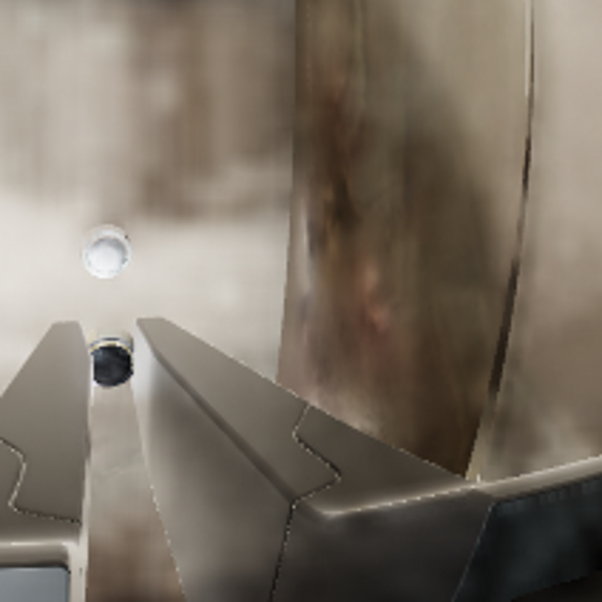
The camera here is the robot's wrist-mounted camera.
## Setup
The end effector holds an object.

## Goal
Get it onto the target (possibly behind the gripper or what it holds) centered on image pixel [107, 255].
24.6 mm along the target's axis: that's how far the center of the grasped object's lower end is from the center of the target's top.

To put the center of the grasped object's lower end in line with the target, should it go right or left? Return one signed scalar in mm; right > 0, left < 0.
4
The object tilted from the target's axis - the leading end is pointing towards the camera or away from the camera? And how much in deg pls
Hard to tell from this view: probably between 26° towards and 6° away. A closer look or another angle would help.
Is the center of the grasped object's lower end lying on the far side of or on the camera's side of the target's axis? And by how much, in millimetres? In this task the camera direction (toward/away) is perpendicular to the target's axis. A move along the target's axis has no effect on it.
Far side, 5 mm
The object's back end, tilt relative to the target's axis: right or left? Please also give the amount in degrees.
Hard to tell from this view: somewhere between 13° left and 18° right. I'd look again from closer, or from another side.
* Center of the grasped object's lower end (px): (105, 351)
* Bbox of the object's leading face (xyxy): [74, 324, 136, 378]
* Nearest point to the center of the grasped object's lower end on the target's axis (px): (126, 314)
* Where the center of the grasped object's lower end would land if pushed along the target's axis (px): (90, 287)
